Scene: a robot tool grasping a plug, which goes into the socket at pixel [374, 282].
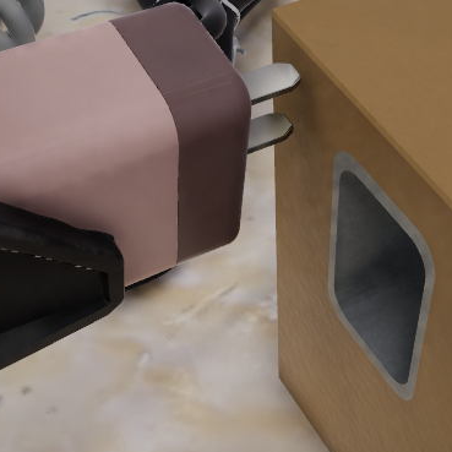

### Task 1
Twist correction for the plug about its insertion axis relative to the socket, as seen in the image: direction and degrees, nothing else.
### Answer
counterclockwise 7°
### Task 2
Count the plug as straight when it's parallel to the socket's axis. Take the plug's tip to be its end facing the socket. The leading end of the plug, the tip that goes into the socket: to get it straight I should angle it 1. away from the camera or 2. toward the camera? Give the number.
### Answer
2
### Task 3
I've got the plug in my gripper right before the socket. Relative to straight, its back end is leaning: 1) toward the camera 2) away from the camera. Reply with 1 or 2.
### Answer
1
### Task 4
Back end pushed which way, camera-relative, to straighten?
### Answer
Away from the camera.
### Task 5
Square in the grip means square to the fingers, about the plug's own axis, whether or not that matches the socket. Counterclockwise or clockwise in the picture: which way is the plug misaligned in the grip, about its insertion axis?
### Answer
clockwise
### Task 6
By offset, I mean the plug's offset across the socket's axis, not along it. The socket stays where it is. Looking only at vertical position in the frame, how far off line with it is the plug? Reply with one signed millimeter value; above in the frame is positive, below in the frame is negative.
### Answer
+37.0 mm
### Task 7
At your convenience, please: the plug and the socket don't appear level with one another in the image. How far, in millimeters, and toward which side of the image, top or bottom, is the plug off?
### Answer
Toward the top, 37.0 mm
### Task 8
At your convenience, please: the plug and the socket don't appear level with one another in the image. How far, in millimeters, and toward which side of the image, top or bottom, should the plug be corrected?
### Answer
Toward the bottom, 37.0 mm
